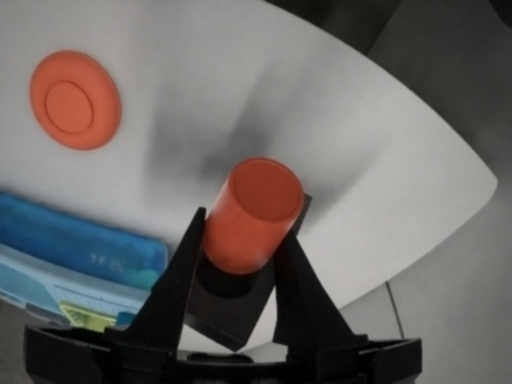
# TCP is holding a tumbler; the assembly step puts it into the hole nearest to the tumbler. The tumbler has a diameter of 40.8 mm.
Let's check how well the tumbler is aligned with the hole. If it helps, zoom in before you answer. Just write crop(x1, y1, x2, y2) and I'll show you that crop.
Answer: crop(120, 120, 350, 350)
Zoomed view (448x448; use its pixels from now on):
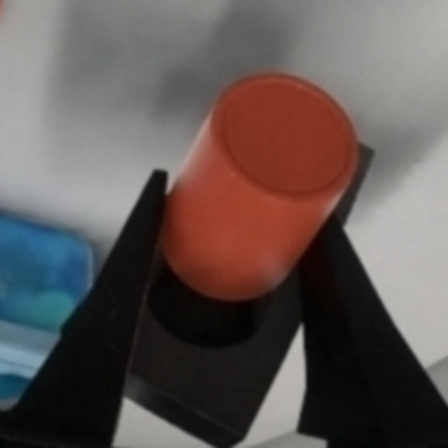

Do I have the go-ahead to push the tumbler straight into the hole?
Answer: No. Tilt the tumbler's back end 4° left and 11° to the far side, pivoting on its leading end. Shift the tumbler 4.8 mm to the near side. Then guide it straight in.
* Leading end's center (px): (230, 231)
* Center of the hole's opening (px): (209, 288)
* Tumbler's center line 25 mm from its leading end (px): (252, 194)
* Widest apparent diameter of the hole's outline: 129 px
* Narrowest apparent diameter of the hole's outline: 111 px
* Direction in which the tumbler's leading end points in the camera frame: [-0.27, 0.52, 0.81]
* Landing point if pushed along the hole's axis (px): (212, 276)
